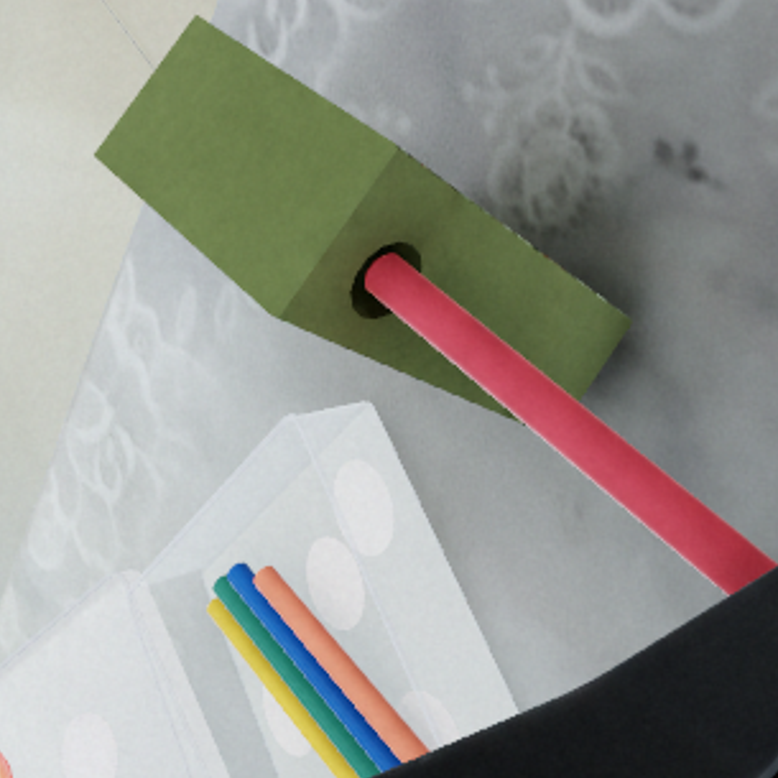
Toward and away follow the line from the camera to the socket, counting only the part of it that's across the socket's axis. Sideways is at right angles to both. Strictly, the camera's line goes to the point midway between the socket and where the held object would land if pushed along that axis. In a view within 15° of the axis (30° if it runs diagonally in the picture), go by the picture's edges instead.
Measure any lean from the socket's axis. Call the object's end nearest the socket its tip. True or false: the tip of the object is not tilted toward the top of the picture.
False
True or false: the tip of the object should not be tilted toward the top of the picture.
True
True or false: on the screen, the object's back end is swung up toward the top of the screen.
False
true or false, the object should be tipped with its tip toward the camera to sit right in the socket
false
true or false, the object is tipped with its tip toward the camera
true
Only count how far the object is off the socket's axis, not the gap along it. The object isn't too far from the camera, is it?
No, it isn't.
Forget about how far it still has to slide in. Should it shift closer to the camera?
No
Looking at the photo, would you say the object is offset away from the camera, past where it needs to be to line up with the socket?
No
